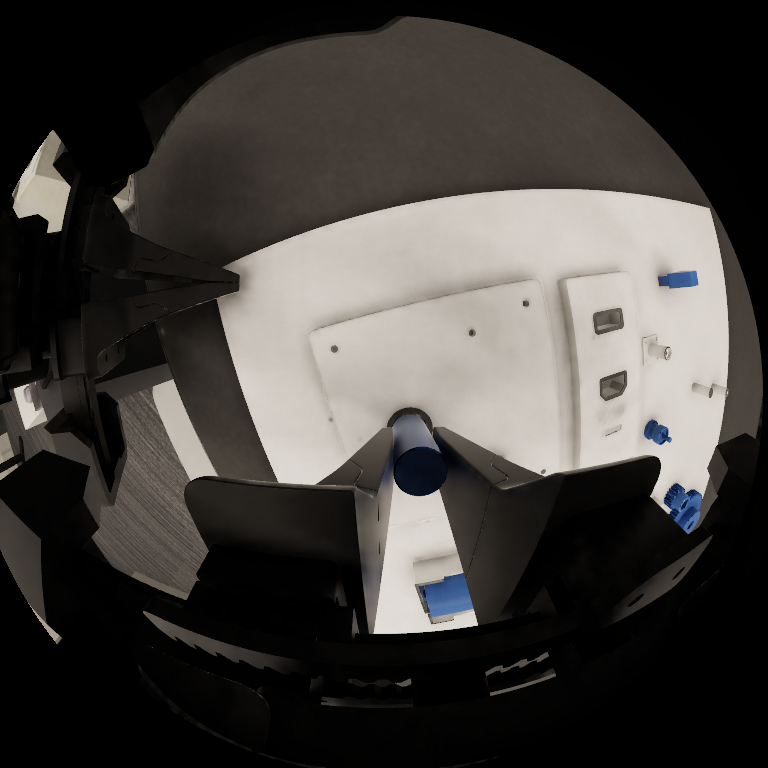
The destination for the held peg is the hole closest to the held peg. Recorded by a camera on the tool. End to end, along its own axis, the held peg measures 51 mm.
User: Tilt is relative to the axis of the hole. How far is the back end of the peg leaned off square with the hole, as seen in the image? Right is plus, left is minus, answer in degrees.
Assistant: 2°
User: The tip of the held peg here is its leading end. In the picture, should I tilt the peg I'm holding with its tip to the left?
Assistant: No
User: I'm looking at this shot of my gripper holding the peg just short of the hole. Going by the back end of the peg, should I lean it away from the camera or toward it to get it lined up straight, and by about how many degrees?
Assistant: Away from the camera, 8°
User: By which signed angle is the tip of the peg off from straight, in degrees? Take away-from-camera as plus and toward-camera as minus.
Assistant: +8°
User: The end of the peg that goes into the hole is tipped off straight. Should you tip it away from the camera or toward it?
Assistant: toward
